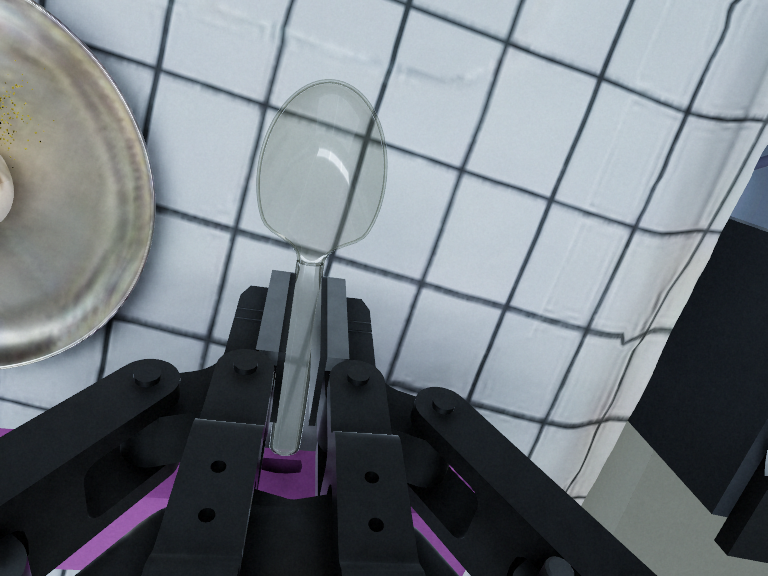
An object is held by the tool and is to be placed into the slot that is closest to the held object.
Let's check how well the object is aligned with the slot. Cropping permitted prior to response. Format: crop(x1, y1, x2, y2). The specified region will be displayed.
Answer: crop(210, 370, 340, 500)
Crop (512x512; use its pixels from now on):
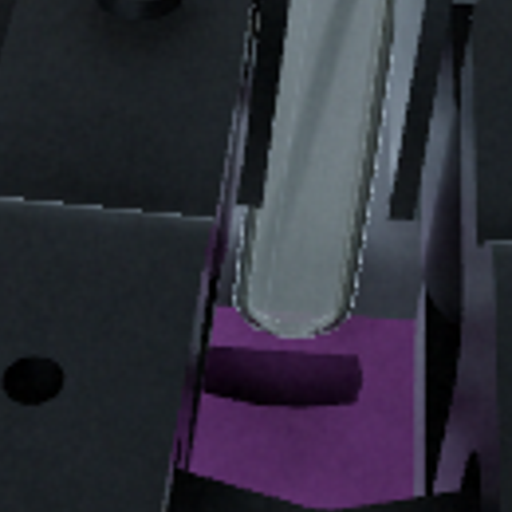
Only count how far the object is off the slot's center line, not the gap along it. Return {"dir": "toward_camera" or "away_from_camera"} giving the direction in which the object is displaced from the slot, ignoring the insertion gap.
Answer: {"dir": "away_from_camera"}
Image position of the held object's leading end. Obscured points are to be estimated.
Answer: [289, 335]
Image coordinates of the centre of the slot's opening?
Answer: [280, 378]
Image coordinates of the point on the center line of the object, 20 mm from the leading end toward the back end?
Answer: [308, 192]
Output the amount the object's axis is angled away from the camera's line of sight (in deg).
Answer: 35.9 degrees
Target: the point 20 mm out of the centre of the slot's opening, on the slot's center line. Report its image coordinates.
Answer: [299, 235]
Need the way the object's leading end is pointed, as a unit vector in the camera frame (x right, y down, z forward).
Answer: [-0.18, 0.78, 0.60]
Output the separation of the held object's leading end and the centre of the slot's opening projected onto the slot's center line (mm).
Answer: 3.4 mm
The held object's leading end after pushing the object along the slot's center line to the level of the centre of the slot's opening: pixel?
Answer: [286, 358]
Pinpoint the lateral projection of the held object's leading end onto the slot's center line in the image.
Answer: [283, 355]
